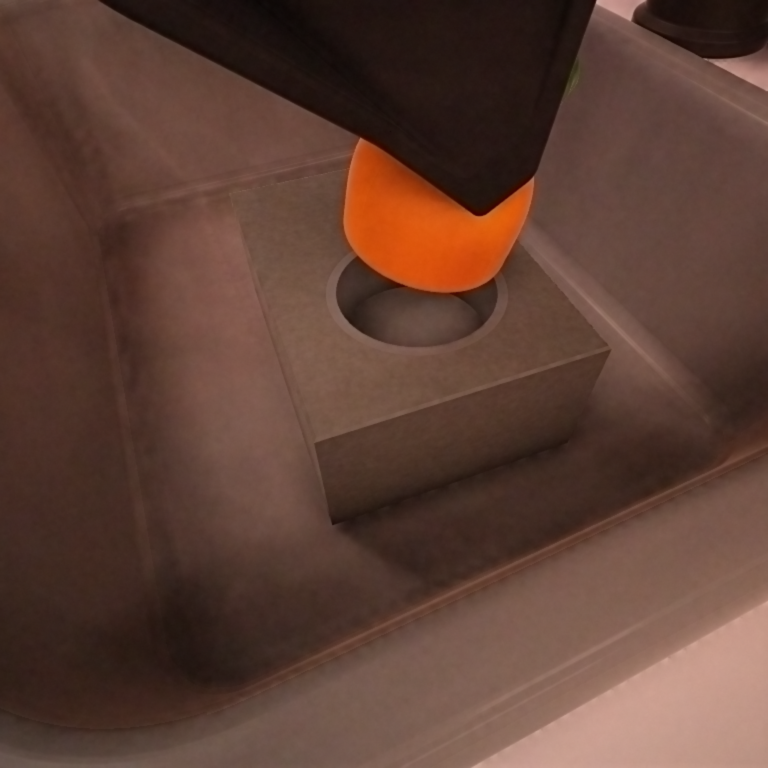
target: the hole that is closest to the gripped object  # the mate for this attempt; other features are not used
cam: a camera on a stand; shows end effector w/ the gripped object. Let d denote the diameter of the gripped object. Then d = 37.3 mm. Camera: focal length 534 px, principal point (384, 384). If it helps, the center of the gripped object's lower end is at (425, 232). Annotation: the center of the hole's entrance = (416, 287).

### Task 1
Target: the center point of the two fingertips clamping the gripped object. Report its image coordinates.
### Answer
(481, 134)

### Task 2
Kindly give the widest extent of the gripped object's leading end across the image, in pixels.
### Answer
166 px

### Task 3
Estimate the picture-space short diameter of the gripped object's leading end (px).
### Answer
108 px

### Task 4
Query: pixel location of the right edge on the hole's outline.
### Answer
(497, 290)

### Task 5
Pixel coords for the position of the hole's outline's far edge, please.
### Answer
(418, 238)

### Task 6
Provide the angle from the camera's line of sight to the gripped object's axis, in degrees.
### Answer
52°

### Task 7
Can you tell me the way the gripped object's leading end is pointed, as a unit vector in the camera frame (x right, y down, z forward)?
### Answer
[-0.17, 0.55, 0.82]

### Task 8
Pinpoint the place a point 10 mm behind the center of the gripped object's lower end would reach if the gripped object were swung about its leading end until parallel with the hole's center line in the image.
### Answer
(428, 191)

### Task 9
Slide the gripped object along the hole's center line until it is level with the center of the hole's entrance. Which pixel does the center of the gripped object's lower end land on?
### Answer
(423, 276)

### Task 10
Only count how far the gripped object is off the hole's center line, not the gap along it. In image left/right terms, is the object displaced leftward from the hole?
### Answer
No

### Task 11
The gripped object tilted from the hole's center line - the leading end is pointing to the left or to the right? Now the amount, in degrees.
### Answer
Left, 11°

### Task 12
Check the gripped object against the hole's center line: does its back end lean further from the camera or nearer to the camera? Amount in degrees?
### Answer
Nearer, 4°

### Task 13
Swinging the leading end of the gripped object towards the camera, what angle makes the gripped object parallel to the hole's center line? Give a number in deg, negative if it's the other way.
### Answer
4

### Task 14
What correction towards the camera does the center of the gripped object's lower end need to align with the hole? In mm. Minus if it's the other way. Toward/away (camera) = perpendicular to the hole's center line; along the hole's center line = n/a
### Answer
4
